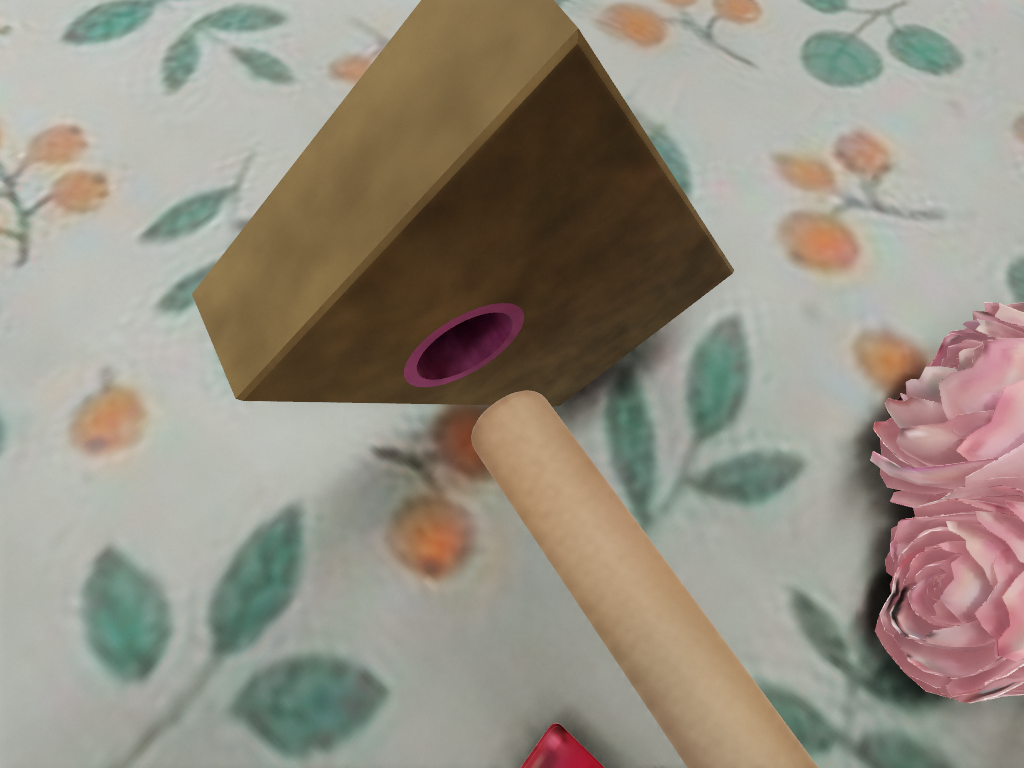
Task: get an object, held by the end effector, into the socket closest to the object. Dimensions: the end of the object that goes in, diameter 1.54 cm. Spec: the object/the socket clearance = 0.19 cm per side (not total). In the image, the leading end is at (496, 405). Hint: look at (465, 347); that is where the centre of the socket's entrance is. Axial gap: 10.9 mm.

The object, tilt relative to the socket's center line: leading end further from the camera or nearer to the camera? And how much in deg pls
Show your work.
If it were straight, the object would be seen about 73° from end-on
It's seen about 74° from end-on
Its rear end leans 74 - 73 = 1° further from the camera, so its leading end points nearer to the camera
=> 1 degree nearer

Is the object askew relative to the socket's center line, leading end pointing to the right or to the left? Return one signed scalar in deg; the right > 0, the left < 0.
-4

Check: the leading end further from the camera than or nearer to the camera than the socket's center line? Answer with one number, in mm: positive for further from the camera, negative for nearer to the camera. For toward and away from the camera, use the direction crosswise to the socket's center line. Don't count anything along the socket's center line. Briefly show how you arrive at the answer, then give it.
Leading end at (496, 405), socket at (465, 347)
Gap along the axis ≈ 10.9 mm
Pushed straight in, it lands at (468, 356)
Its miss has a component of 8.7 px further from the camera
Scale that way ≈ 2.21 px/mm
Offset = 8.7 / 2.21 = 3.9 mm
=> 3.9
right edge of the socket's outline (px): (512, 320)
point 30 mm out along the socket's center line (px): (553, 494)
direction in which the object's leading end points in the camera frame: [-0.56, -0.77, 0.29]
